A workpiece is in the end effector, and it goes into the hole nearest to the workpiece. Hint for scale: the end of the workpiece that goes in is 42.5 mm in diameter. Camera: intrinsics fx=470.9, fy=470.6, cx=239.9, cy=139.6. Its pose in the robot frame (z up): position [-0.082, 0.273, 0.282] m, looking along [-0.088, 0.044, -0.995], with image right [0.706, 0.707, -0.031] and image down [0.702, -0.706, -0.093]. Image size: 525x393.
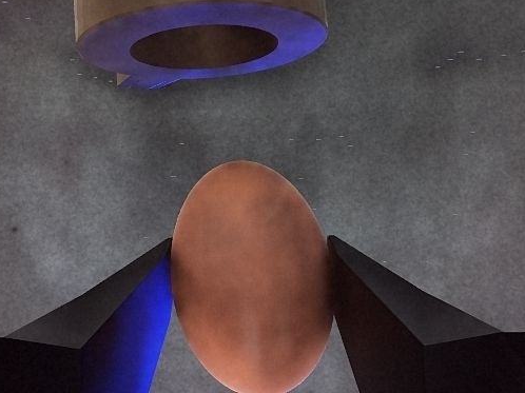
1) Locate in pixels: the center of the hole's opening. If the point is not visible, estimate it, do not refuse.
[205, 50]

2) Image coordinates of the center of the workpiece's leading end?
[232, 163]

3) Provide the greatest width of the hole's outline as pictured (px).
149

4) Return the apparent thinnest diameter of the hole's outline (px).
44

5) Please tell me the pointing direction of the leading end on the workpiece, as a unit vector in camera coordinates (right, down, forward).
[-0.17, -0.92, 0.35]

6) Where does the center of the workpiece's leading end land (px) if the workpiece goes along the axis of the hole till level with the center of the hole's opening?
[223, 48]

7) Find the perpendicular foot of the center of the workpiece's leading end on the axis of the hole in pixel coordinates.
[213, 165]

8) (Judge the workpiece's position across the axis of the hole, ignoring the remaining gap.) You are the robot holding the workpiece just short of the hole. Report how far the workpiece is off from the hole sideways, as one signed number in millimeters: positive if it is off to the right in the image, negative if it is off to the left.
+5.6 mm

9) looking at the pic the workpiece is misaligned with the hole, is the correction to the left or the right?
to the left

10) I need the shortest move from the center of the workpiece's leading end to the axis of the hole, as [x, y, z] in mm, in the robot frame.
[-3.6, -4.3, -0.2]

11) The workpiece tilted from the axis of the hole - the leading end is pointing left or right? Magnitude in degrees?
4 deg left

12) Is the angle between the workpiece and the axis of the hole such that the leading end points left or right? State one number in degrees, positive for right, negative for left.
-4

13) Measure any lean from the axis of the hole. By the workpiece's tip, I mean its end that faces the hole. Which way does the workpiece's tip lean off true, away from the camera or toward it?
Away

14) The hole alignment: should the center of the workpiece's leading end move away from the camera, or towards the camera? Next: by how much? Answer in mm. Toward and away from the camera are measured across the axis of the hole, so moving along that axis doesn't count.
0.5 mm away

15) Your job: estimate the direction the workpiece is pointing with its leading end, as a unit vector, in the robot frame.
[-0.80, 0.55, -0.25]
